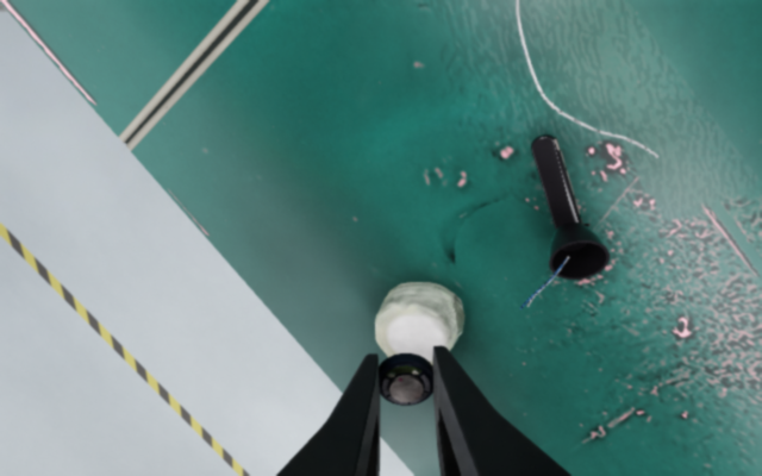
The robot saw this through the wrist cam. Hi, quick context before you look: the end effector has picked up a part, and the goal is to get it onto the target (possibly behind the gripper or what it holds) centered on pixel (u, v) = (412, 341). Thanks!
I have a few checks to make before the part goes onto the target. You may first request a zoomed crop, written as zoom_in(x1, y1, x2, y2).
zoom_in(370, 300, 500, 430)
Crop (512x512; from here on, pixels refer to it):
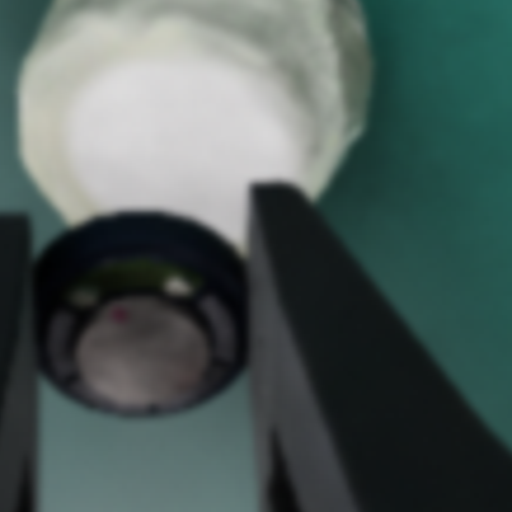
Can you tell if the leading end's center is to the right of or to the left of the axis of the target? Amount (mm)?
right, 0.8 mm
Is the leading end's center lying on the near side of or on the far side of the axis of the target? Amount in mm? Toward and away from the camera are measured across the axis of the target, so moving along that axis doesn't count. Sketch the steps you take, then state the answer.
Leading end at (139, 301), target at (168, 163)
Gap along the axis ≈ 12.4 mm
Pushed straight on, it lands at (173, 182)
Its miss has a component of 17.2 px to the far side
Scale that way ≈ 10.46 px/mm
Offset = 17.2 / 10.46 = 1.6 mm
Answer: far side, 1.6 mm
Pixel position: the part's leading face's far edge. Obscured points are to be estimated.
(116, 386)
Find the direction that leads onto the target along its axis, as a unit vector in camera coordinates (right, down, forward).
[0.25, -0.43, 0.87]
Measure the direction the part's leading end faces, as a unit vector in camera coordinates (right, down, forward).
[0.02, -0.44, 0.90]
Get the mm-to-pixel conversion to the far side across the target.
10.5
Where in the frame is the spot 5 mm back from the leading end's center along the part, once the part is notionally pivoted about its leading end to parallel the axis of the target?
(124, 355)
